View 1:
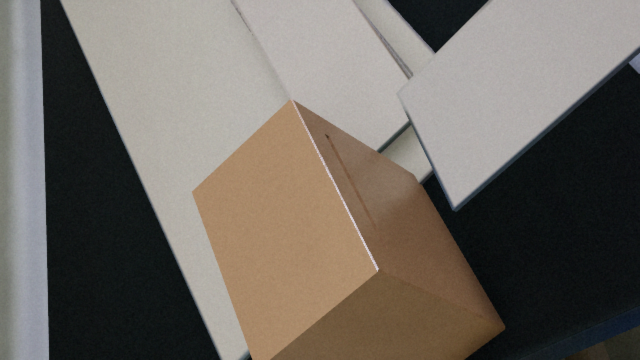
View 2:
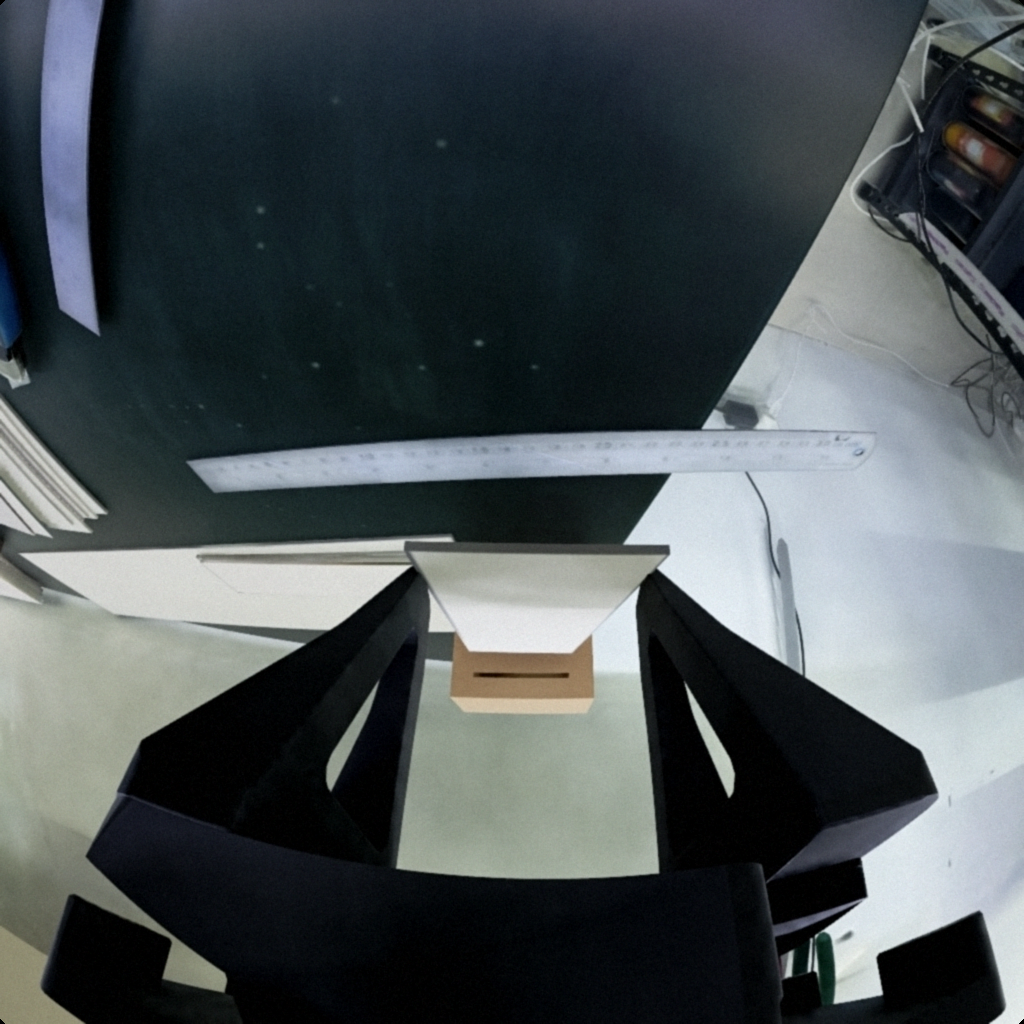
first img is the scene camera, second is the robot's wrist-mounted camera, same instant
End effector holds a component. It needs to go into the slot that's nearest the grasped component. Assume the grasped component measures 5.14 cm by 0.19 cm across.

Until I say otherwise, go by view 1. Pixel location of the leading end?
(423, 150)

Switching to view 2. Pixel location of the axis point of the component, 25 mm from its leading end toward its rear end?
(521, 644)

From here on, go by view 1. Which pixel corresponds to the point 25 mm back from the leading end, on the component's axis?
(478, 99)

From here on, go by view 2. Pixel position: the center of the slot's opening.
(520, 675)

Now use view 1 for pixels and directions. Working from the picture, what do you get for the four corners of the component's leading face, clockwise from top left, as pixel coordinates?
(394, 94), (398, 96), (456, 211), (452, 210)

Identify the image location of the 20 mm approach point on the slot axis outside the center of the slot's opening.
(400, 149)

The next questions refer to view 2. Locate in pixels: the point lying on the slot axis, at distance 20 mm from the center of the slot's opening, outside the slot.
(518, 666)

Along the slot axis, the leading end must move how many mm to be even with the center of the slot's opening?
24.7 mm

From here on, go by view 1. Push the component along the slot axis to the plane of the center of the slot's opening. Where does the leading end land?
(368, 197)

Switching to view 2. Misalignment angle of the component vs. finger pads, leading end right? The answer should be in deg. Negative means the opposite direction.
-2

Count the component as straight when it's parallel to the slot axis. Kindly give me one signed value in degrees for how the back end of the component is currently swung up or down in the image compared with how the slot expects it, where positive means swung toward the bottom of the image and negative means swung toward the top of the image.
+9°

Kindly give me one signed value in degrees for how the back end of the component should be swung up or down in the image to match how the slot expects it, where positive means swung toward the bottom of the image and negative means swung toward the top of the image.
-9°

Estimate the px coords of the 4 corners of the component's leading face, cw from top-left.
(469, 647), (571, 649), (571, 653), (469, 651)

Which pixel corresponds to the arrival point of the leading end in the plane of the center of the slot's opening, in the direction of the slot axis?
(522, 663)

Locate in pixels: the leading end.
(520, 650)

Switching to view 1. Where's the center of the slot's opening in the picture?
(355, 188)

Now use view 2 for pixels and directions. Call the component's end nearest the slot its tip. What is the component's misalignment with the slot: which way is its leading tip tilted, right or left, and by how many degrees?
Left, 4 degrees

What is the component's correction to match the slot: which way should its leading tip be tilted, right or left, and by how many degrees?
Right, 4 degrees

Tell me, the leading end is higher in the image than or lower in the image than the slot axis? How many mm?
Higher, 7.1 mm

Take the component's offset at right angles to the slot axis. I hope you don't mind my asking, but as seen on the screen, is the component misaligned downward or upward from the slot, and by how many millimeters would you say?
Upward, 7.1 mm
